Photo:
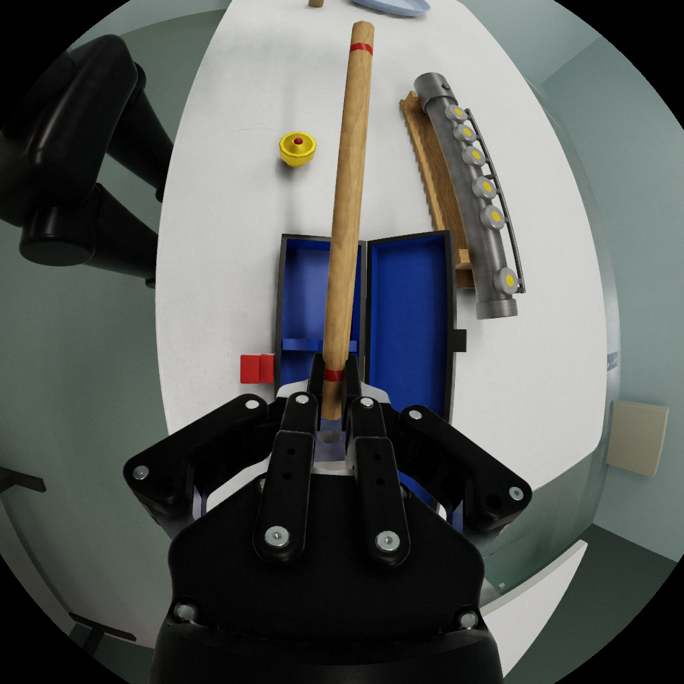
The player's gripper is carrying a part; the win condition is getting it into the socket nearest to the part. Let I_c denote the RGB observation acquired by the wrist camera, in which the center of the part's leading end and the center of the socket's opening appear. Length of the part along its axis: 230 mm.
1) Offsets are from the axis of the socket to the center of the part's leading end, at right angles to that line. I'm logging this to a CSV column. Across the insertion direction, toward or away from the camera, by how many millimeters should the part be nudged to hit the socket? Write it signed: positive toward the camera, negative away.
4.2

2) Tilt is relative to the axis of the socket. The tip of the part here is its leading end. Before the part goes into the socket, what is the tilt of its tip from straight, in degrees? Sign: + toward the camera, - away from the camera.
-3.5°

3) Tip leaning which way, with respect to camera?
Away from the camera.

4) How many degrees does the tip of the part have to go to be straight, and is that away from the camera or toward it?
3.5°, toward the camera
